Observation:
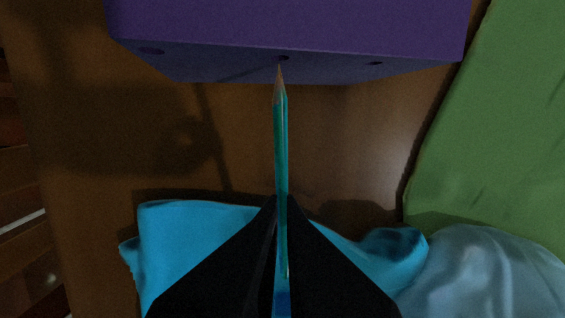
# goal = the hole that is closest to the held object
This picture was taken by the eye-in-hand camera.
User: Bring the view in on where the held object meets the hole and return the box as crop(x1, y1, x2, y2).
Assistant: crop(240, 50, 340, 150)
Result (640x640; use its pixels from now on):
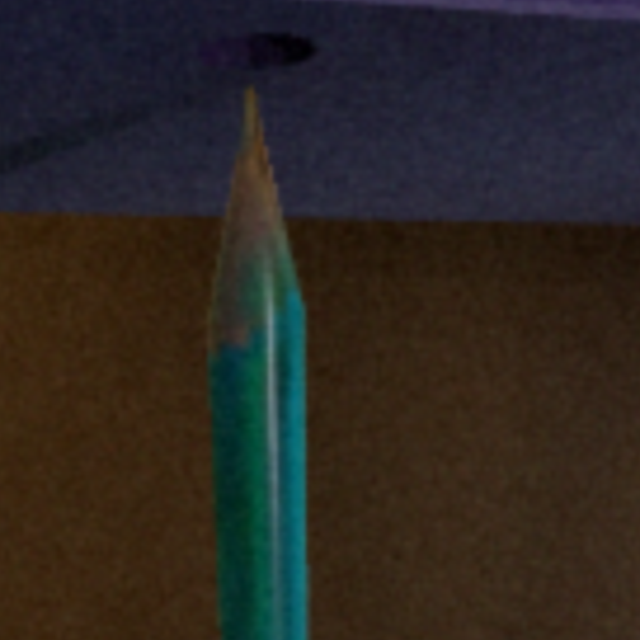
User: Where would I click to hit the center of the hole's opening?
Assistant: (254,52)
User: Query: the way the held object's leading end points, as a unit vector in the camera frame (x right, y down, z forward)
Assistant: [-0.02, -0.89, -0.46]
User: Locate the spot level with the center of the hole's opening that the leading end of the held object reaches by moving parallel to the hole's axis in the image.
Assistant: (249,71)
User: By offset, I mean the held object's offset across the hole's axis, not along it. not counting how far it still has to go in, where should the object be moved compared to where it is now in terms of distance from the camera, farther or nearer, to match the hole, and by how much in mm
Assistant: nearer, 4.7 mm
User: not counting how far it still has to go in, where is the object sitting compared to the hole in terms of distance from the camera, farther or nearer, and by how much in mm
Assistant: farther, 4.7 mm
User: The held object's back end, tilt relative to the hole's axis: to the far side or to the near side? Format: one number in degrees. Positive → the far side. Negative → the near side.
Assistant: 14
